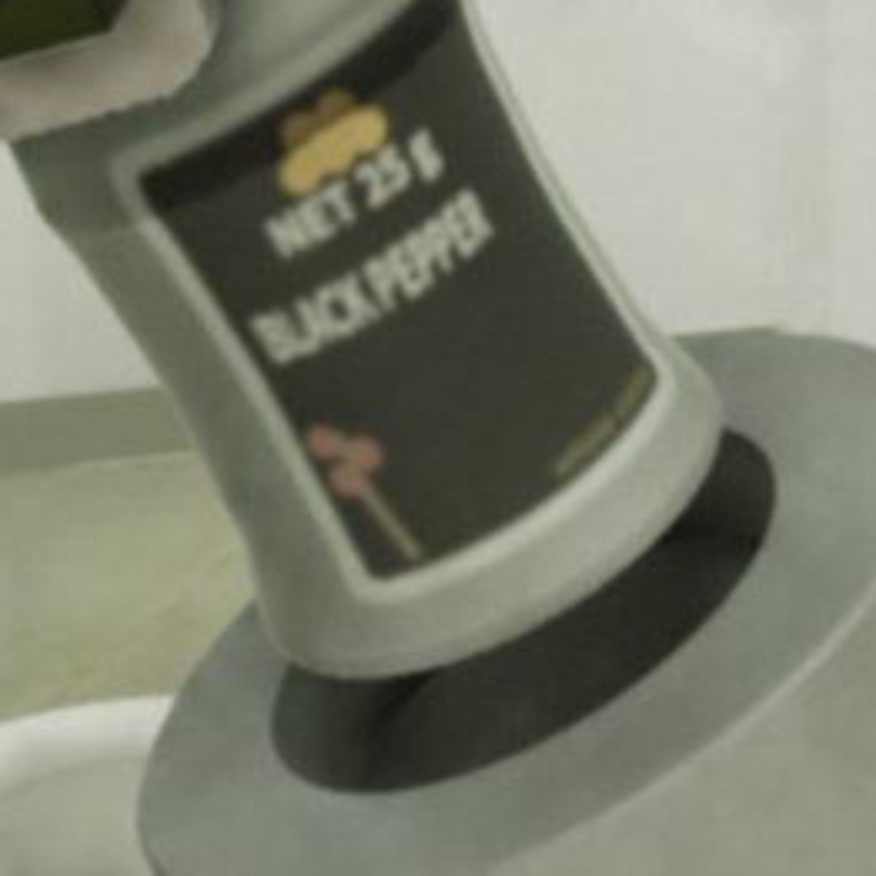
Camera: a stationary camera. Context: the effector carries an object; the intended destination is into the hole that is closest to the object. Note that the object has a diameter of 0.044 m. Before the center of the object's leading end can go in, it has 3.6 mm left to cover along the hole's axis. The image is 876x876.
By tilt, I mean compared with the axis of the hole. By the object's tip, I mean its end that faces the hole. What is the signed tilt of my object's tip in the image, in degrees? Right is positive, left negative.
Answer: -2°

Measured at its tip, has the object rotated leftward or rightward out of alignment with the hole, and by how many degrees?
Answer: Leftward, 2°

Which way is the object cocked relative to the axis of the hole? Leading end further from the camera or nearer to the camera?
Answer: further

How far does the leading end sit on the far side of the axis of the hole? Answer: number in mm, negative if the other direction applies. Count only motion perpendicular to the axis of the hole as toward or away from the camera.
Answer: +9

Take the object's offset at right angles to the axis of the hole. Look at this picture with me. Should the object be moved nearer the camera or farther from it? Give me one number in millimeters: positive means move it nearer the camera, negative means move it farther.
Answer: +9 mm
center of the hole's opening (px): x=515, y=598
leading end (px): x=493, y=517
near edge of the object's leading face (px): x=558, y=620
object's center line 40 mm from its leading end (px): x=271, y=126
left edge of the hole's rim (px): x=274, y=747
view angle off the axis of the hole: 64 deg
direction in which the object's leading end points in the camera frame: [0.46, 0.76, 0.46]
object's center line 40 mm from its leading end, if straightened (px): x=255, y=131
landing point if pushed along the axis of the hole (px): x=513, y=549
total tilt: 3 deg
